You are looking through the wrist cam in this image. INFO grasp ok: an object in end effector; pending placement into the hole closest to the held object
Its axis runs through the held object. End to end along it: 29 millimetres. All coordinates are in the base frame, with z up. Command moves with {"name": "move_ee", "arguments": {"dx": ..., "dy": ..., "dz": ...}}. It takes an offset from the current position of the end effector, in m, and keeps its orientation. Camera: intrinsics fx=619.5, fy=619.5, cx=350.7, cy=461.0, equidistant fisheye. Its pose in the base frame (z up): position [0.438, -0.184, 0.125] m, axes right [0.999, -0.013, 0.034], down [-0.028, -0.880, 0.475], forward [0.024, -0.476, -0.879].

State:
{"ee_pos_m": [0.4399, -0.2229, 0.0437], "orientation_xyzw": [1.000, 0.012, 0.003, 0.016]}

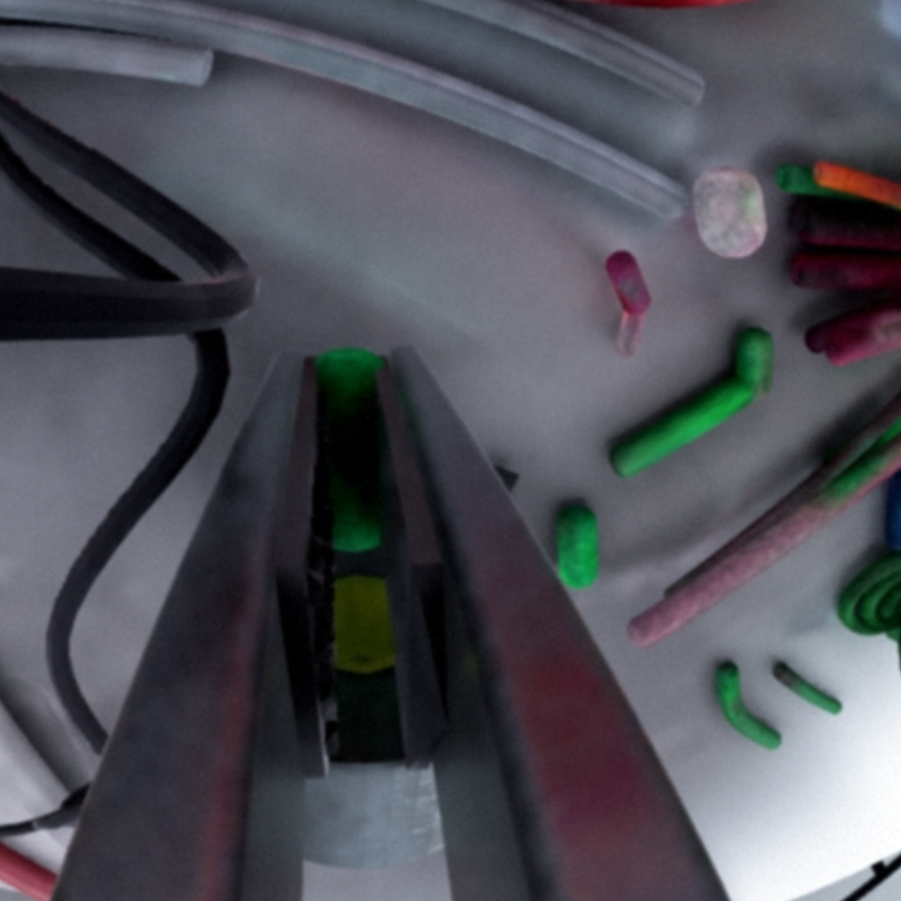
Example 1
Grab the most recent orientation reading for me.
[1.000, 0.012, 0.003, 0.016]

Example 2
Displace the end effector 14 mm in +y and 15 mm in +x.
{"name": "move_ee", "arguments": {"dx": 0.0150, "dy": 0.0140, "dz": 0.0000}}

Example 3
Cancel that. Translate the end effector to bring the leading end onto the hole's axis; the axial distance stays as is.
{"name": "move_ee", "arguments": {"dx": 0.0003, "dy": 0.0000, "dz": 0.0103}}
